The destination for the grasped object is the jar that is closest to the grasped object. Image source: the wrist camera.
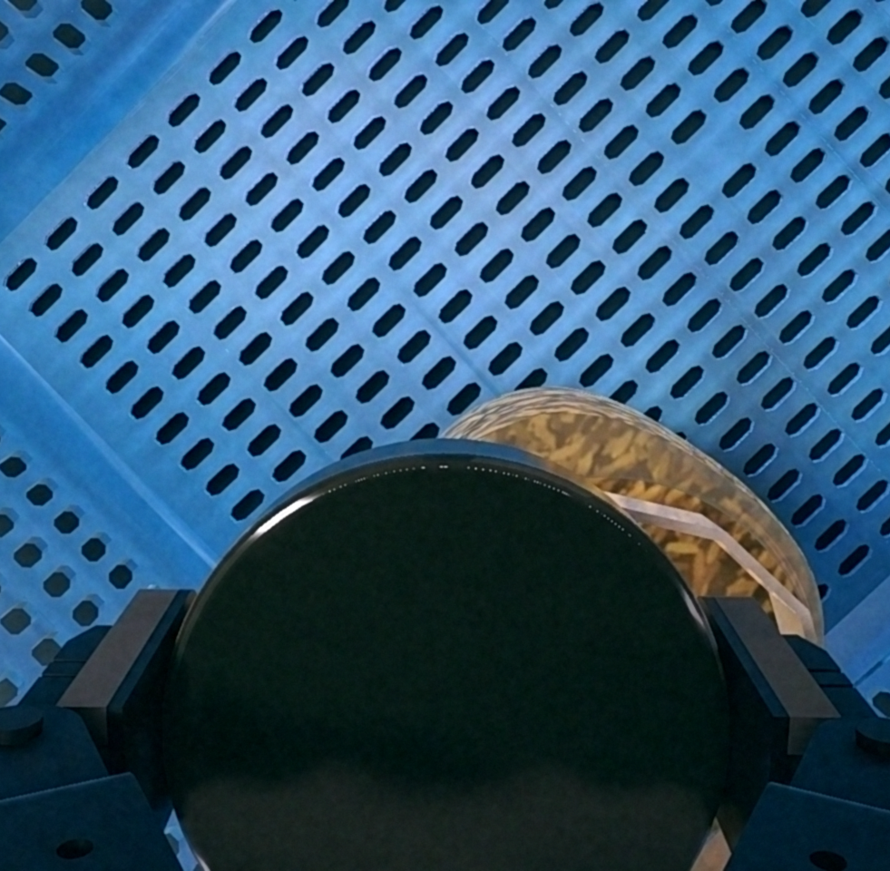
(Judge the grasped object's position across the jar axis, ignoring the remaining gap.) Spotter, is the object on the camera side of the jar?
Yes
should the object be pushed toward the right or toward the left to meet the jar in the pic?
toward the right
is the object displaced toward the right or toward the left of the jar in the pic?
toward the left
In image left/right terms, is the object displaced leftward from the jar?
Yes
